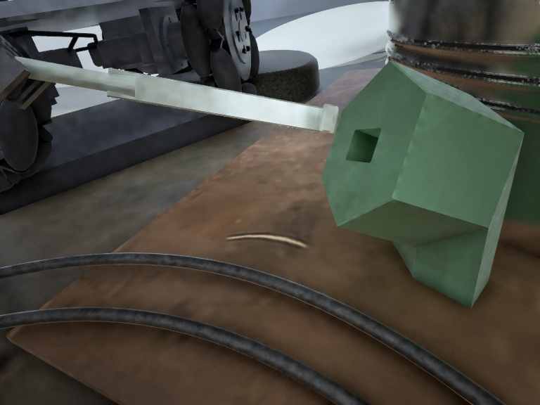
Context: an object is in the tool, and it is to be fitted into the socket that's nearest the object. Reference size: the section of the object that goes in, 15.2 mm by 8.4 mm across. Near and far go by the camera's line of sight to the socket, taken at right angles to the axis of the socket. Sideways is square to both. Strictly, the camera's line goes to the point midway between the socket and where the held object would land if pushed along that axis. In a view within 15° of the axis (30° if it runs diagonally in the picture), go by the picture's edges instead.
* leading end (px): (332, 120)
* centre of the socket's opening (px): (362, 145)
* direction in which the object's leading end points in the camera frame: [0.96, 0.10, 0.24]
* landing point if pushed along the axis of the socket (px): (377, 136)
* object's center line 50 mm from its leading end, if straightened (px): (184, 67)

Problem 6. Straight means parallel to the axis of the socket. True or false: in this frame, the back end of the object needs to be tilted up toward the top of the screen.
True

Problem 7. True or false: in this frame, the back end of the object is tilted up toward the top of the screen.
False

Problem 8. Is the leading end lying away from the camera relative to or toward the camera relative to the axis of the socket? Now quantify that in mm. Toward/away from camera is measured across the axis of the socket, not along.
toward, 8.3 mm

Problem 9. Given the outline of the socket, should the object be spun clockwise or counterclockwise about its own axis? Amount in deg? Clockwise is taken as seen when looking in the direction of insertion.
counterclockwise, 3.3 deg
